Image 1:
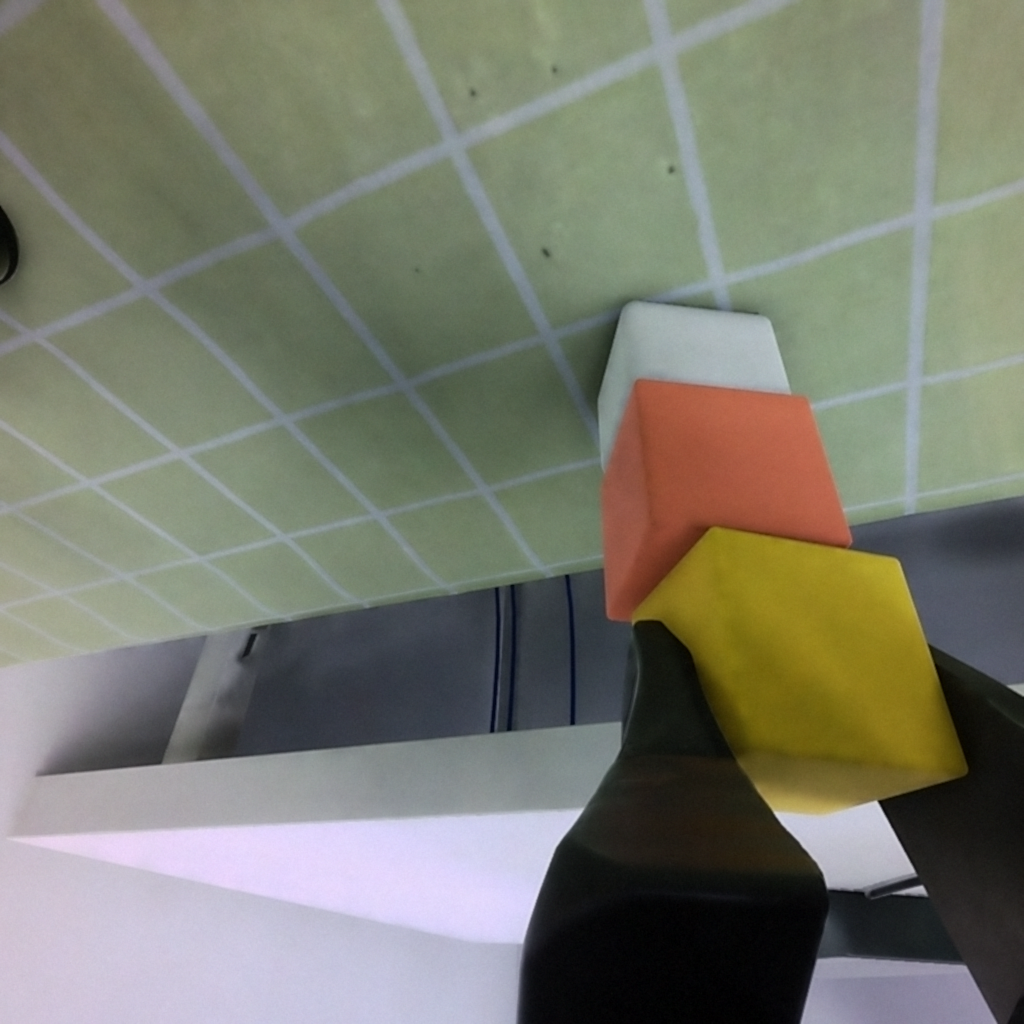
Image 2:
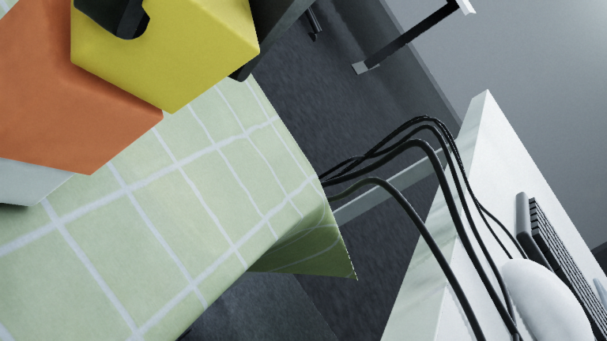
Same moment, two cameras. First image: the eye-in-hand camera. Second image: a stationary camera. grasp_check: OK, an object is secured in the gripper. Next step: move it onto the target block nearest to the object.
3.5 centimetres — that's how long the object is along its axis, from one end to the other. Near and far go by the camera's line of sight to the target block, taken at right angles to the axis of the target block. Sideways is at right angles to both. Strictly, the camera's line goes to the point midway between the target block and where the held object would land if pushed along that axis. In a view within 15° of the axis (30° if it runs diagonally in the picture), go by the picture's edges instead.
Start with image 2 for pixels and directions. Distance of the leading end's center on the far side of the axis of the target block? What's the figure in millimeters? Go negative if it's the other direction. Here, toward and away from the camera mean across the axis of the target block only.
6

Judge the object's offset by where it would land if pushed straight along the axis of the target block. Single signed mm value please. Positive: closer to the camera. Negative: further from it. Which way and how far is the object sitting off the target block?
-6

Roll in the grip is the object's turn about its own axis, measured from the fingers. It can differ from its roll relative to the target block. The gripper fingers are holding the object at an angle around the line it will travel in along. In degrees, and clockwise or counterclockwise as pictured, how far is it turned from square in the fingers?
13 degrees, clockwise

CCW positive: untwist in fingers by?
+13°

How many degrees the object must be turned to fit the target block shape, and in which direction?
9° counterclockwise

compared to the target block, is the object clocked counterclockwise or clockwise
clockwise
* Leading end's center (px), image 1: [753, 586]
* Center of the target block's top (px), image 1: [718, 586]
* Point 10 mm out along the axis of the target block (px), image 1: [725, 635]
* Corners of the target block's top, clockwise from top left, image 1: [650, 522], [857, 542], [771, 636], [605, 622]
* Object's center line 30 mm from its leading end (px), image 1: [785, 756]
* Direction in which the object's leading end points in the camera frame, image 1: [0.03, -0.83, 0.56]
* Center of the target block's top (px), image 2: [105, 51]
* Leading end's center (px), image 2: [122, 47]
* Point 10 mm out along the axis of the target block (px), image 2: [128, 29]
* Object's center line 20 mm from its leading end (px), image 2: [170, 8]
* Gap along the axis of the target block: 1 mm
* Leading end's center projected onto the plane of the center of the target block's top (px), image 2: [119, 49]
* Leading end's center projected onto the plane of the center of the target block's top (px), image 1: [752, 581]

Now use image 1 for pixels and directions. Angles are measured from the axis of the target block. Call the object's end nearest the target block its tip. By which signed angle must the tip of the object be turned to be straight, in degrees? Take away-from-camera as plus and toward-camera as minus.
+3°

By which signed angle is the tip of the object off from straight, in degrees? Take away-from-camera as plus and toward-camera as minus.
-3°
